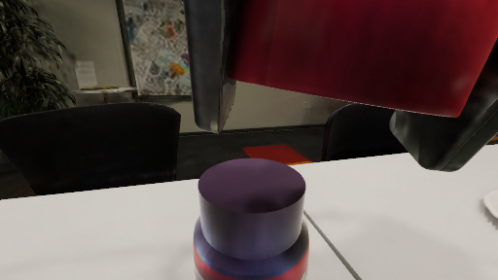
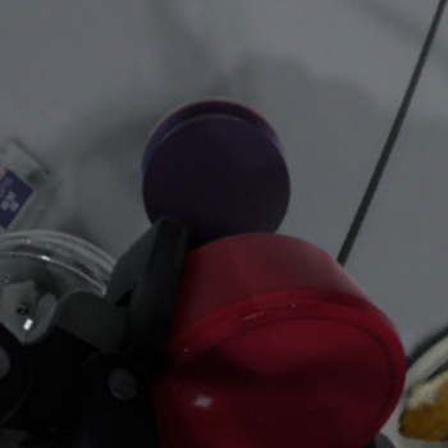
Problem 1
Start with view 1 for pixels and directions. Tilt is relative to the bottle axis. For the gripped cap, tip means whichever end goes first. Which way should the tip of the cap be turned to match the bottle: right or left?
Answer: Right
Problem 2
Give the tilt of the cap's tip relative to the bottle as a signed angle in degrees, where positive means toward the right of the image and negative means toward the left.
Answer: -8°
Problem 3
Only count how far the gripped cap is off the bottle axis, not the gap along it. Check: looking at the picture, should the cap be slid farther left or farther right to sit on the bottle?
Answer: Farther left
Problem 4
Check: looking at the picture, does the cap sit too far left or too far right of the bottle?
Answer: Too far right
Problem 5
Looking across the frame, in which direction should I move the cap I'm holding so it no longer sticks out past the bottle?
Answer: To the left.
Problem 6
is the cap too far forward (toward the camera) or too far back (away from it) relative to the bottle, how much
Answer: too far forward, 13.6 mm
